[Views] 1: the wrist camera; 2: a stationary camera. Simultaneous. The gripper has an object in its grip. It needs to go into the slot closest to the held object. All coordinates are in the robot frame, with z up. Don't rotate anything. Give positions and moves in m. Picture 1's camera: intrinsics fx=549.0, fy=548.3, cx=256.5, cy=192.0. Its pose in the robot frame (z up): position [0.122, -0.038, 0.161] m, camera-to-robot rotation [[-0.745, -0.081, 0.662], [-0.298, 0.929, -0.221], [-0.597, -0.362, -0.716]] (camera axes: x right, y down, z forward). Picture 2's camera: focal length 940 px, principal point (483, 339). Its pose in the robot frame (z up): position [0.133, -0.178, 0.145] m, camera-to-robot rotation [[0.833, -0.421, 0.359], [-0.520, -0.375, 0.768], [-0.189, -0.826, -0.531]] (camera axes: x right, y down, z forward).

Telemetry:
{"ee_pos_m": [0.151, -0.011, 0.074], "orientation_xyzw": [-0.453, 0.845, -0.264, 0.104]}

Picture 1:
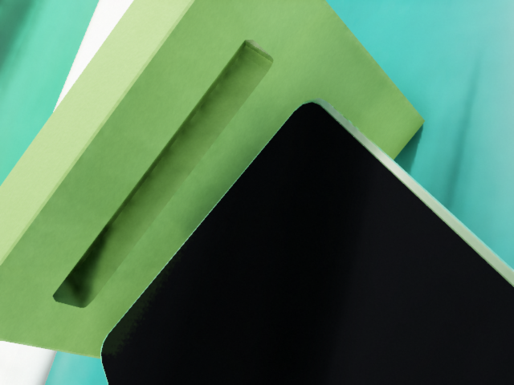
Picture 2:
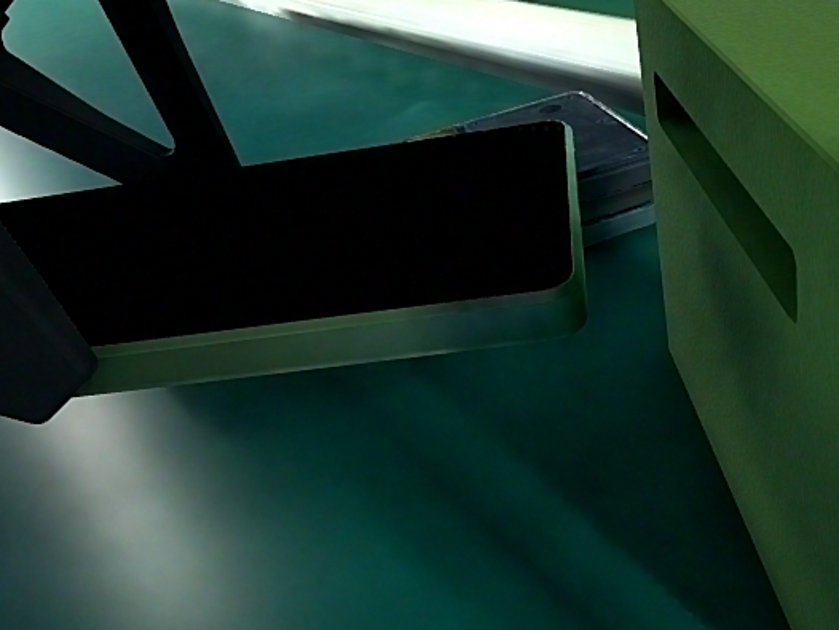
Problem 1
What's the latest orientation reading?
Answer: [-0.453, 0.845, -0.264, 0.104]
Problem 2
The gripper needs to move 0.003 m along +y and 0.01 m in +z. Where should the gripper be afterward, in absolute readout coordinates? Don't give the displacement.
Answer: [0.151, -0.008, 0.084]
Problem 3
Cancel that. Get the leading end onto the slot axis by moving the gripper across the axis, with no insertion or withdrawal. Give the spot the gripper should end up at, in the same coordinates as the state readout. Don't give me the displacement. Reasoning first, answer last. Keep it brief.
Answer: Now at [0.151, -0.011, 0.074]
Move by [0.000, 0.000, 0.001]
x: 0.151 + 0.000 = 0.151
y: -0.011 + 0.000 = -0.011
z: 0.074 + 0.001 = 0.075
=> [0.151, -0.011, 0.075]
